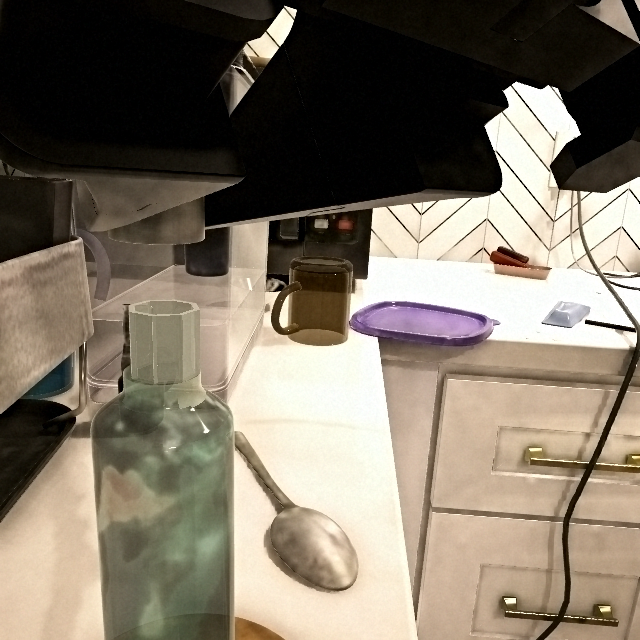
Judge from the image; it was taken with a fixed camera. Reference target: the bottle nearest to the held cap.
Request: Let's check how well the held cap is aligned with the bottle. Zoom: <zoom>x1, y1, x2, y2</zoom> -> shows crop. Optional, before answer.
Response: <zoom>50, 180, 210, 340</zoom>
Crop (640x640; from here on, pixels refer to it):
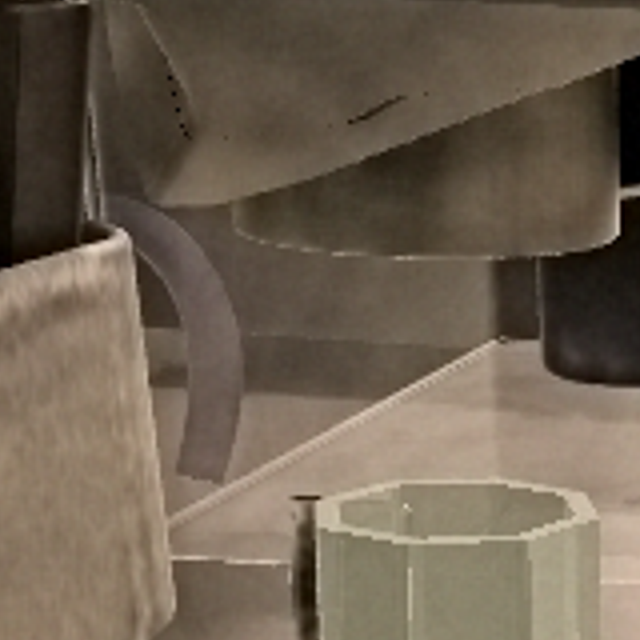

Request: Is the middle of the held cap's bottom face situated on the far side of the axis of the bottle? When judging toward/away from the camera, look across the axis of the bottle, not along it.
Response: yes

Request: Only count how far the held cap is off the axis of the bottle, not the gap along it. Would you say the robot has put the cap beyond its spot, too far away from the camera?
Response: Yes

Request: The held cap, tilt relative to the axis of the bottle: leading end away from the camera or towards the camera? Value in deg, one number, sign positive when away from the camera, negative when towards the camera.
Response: 1.4

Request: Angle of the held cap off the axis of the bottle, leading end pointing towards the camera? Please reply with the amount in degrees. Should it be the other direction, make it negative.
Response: -1.4

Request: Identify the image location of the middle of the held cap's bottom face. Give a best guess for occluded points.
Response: [430, 231]

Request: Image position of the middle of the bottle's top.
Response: [457, 509]

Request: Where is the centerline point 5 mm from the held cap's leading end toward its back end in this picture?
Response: [428, 150]

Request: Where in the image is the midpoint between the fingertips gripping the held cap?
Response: [345, 145]

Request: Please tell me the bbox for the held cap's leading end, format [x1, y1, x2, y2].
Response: [232, 206, 619, 260]

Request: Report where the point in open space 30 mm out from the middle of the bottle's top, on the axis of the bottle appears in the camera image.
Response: [446, 19]

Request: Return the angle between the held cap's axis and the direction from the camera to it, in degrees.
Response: 81.9

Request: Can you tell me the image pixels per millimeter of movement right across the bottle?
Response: 16.5

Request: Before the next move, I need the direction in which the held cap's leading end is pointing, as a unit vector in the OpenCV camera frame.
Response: [-0.06, 0.96, 0.28]
